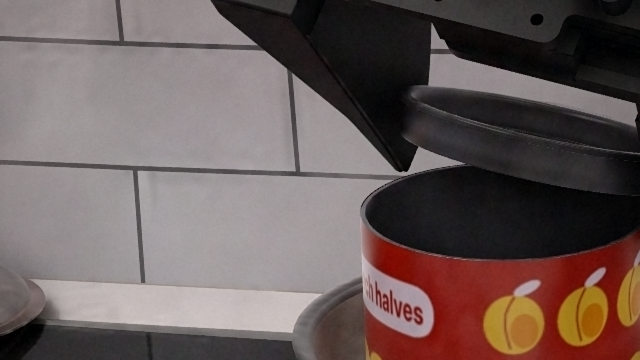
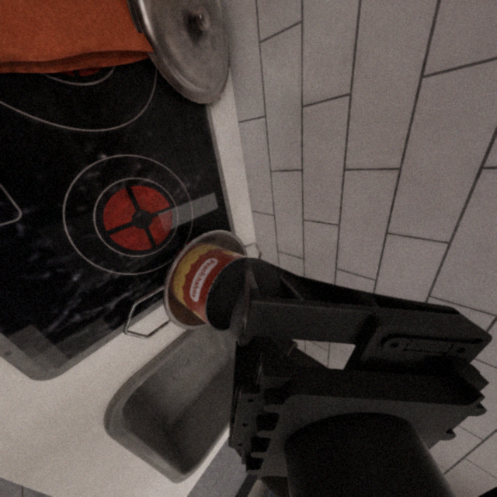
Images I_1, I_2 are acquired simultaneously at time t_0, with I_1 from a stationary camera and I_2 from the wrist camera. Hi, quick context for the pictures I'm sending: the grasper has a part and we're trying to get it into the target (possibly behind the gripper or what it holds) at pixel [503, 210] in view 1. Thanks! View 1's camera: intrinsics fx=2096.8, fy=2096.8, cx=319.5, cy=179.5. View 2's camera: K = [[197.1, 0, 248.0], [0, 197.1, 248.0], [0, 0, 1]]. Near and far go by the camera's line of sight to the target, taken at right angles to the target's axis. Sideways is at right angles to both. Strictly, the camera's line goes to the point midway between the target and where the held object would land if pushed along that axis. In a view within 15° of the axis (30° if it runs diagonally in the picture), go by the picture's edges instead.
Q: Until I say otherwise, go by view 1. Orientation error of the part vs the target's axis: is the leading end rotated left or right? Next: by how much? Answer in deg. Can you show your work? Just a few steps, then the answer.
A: Leading end at (533, 162)
10 mm back along its center line: (542, 118)
If it were straight, that would be at (532, 119)
The difference has a component of 10.4 px right
At about 4.53 px/mm, that's 10.4 / 4.53 = 2.3 mm
Its tail end leans asin(2.3 / 10) = 13° that way, so its leading end points left
Answer: 13 degrees left
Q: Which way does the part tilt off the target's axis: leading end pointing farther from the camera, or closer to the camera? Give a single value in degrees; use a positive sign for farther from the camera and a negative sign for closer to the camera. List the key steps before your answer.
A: If it were straight, the part would be seen about 71° from end-on
It's seen about 82° from end-on
Its tail end leans 82 - 71 = 11° farther from the camera, so its leading end points closer to the camera
Answer: -11
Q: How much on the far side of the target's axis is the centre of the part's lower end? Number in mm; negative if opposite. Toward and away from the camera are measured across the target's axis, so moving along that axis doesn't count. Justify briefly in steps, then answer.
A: View 1: leading end at (533, 162), target at (503, 210)
View 2: leading end at (249, 301), target at (236, 293)
Let g be the gap along the axis, d the offset away from view 1's camera, and s the offset to the right in view 1
s ≈ 6.8 mm
In view 1 it looks 10.6 mm out along the axis: 0.94 g + 0.35 d = 10.6
In view 2 it looks 0.7 mm across the axis (down is positive): -0.92 d + 0.4 s = 0.7
Solving: g = 10.5 mm, d = 2.2 mm
Answer: 2.2
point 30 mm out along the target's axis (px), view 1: (500, 82)
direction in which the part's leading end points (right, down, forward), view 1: [-0.20, 0.97, 0.17]
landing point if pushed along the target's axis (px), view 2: (240, 296)
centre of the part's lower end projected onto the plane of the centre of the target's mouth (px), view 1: (534, 206)
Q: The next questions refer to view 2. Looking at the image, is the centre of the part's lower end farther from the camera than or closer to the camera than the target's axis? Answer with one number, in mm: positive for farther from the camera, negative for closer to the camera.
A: 7.1
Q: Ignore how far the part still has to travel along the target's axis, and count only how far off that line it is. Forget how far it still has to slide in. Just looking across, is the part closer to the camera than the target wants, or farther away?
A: farther away
